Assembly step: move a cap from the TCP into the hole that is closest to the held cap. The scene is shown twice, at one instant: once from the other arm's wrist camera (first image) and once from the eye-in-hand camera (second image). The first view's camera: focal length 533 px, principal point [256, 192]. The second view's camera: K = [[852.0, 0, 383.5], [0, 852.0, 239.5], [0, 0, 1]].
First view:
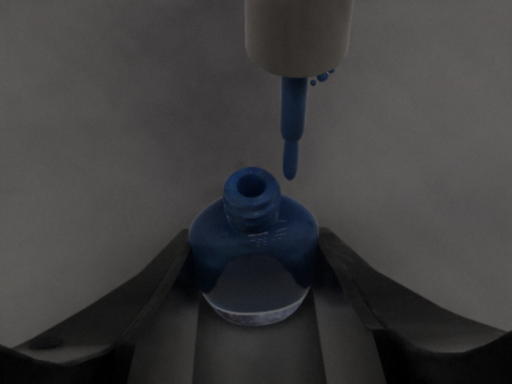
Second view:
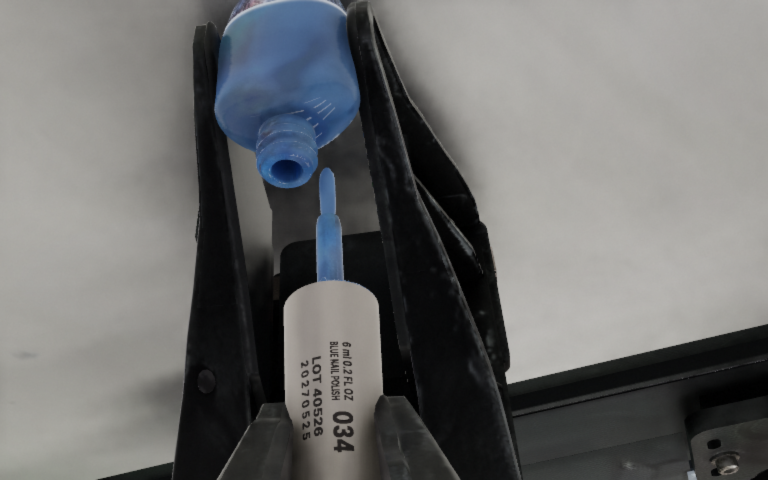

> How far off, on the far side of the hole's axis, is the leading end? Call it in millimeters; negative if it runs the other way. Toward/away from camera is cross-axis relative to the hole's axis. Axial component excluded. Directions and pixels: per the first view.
1
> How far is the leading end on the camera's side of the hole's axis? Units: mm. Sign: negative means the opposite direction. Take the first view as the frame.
-1
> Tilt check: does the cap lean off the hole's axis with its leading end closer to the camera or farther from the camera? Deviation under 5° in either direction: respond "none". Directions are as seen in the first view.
none
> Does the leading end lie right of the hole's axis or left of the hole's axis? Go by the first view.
right
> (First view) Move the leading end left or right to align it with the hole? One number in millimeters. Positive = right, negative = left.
-8
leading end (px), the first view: [289, 178]
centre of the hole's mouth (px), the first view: [251, 185]
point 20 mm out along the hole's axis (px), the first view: [249, 120]
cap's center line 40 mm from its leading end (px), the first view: [297, 14]
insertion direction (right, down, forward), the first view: [0.01, 0.59, 0.81]
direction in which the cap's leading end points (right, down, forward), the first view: [0.02, 0.61, 0.79]
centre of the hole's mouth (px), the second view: [286, 171]
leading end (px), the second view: [326, 169]
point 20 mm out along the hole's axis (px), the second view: [287, 248]
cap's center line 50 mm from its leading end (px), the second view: [333, 386]
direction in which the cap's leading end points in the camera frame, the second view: [-0.07, -0.76, 0.64]
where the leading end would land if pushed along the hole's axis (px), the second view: [326, 164]
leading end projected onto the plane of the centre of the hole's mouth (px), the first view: [289, 182]
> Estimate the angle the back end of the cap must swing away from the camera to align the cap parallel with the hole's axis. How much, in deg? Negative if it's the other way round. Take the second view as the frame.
1.3
